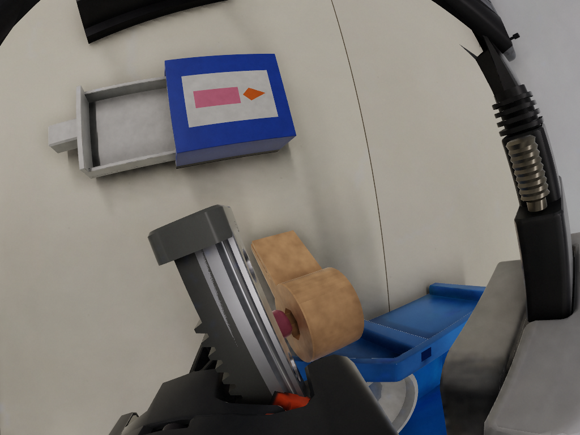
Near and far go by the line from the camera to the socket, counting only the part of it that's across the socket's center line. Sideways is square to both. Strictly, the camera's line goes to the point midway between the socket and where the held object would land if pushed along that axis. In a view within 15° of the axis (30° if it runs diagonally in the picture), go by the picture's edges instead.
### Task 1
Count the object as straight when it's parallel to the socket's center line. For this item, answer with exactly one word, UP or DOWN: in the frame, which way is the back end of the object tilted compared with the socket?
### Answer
DOWN
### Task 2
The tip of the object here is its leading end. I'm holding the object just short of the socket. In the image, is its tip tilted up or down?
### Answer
Up
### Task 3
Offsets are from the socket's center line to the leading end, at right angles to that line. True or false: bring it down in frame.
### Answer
True
